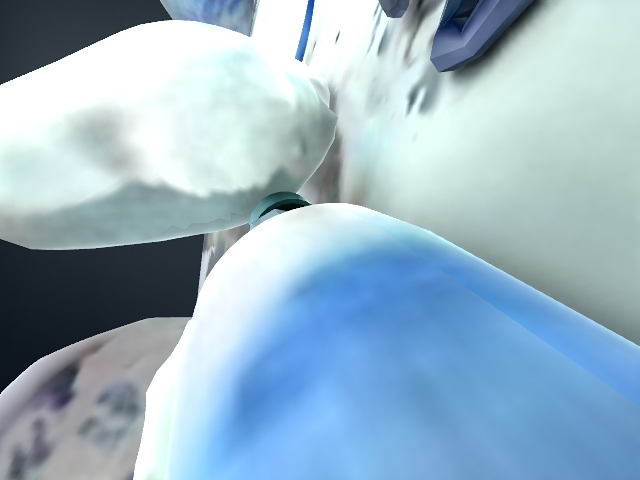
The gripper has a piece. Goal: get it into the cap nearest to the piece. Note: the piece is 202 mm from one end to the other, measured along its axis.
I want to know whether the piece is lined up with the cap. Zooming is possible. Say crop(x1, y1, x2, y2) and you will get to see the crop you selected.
crop(120, 140, 430, 450)
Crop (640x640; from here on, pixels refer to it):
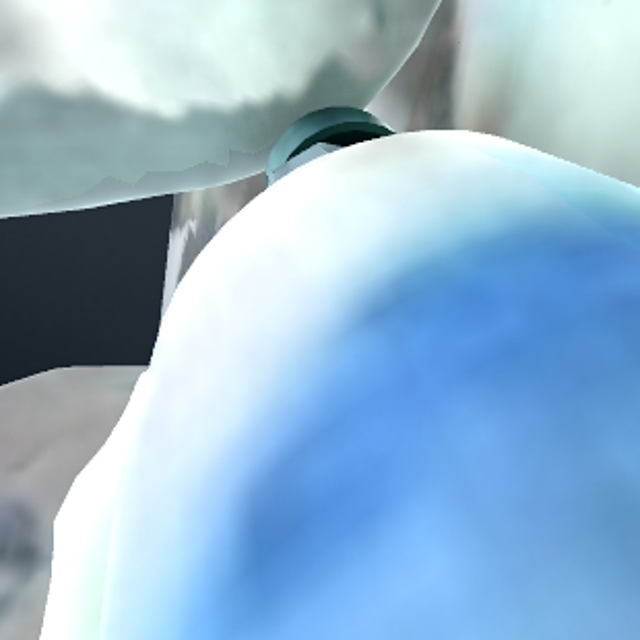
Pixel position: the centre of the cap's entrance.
(352, 196)
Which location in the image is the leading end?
(328, 206)
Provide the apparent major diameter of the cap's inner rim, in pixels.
136 px
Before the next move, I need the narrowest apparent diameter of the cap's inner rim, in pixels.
121 px
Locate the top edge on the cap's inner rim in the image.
(348, 129)
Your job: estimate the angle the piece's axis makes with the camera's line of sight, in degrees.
27.3 degrees
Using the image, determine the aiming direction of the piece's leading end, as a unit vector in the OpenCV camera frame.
[-0.35, -0.40, 0.85]
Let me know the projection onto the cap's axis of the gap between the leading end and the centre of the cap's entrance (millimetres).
3.0 mm
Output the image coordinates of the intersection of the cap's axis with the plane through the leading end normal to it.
(355, 201)
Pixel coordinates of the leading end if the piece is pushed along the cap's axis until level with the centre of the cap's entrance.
(324, 200)
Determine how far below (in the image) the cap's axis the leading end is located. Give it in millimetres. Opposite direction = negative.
0.1
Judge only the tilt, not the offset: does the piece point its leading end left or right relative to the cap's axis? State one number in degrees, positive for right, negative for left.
0.9
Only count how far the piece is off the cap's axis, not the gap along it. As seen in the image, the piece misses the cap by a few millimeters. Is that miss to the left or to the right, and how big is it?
To the left, 6.1 mm
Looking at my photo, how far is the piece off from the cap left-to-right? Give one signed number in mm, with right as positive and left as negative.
-6.1 mm
